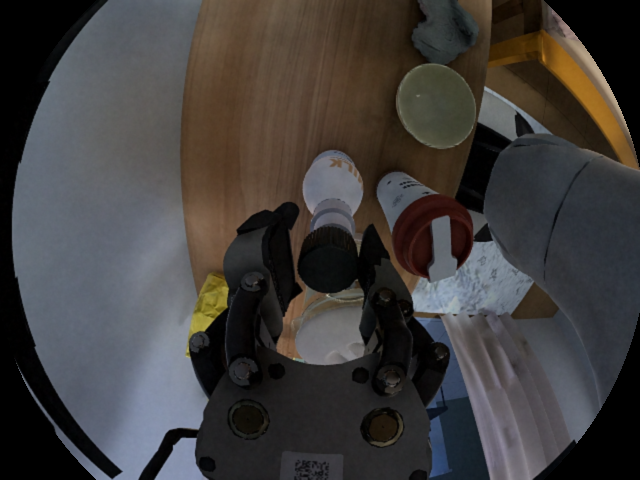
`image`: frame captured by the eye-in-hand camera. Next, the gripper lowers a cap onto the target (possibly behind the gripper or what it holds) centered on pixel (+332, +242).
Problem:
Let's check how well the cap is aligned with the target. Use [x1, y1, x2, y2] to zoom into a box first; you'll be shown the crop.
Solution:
[270, 200, 370, 300]
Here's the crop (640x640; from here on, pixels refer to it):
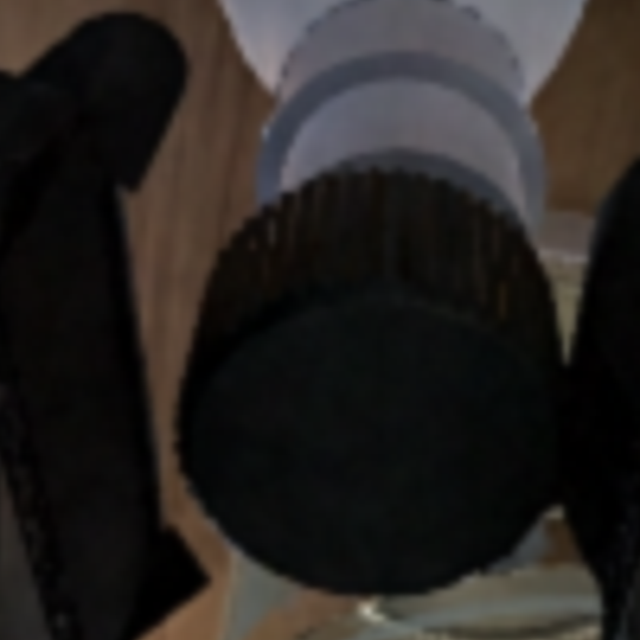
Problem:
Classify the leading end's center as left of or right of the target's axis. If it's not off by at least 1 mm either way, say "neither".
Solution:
Left
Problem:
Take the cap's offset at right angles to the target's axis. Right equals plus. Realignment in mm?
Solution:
1.9 mm
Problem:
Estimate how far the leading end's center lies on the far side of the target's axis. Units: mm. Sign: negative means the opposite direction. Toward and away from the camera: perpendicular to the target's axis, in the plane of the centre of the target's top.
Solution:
-3.0
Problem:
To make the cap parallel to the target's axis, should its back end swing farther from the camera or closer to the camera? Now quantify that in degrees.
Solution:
0 degrees
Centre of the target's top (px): (400, 269)
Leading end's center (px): (378, 328)
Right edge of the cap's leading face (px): (556, 331)
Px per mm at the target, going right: 10.2
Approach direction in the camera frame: [0.05, -0.49, 0.87]
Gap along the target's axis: 15.8 mm
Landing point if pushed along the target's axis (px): (382, 242)
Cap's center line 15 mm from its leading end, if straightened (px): (375, 428)
